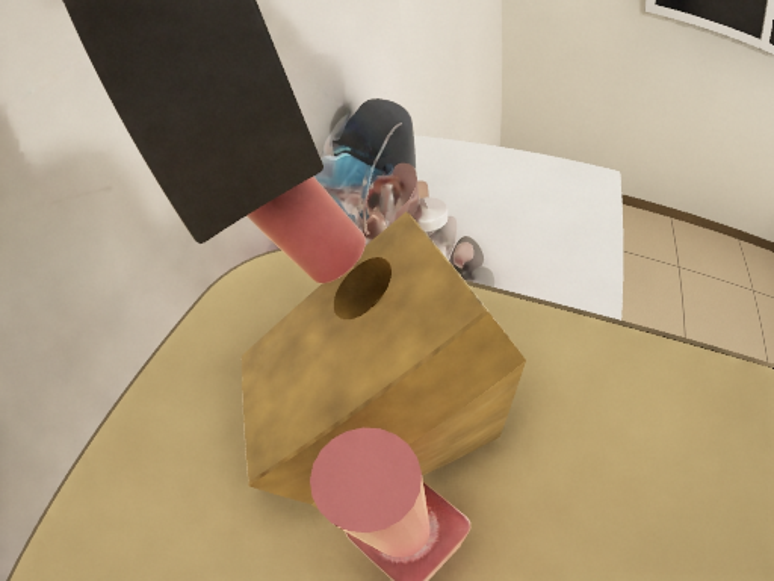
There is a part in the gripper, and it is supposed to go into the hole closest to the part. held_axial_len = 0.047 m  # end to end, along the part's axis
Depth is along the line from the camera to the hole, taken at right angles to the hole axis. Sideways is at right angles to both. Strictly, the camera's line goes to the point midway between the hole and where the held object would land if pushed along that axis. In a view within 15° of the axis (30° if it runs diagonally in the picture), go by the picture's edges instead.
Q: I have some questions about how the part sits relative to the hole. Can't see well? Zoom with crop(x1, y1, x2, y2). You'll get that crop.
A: crop(210, 180, 440, 410)
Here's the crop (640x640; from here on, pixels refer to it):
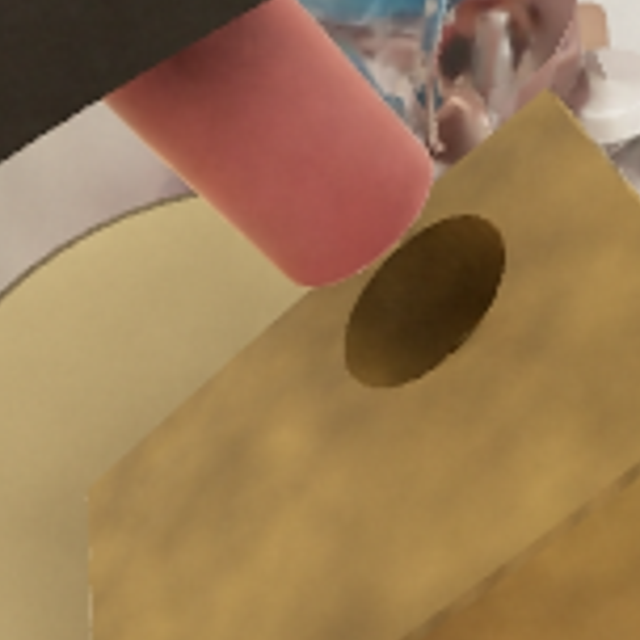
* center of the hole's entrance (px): (421, 299)
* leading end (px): (365, 222)
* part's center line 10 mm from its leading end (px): (289, 140)
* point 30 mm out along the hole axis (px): (166, 73)
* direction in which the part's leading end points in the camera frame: [0.52, 0.59, 0.62]
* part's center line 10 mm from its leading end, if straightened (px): (281, 146)
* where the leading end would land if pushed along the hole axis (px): (435, 285)
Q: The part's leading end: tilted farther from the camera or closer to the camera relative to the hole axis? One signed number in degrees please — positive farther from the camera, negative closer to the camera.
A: 1
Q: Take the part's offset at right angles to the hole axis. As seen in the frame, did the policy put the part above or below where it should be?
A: Above
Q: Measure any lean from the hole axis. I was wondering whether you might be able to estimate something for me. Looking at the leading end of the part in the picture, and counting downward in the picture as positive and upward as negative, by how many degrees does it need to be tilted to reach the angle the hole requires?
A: -4°
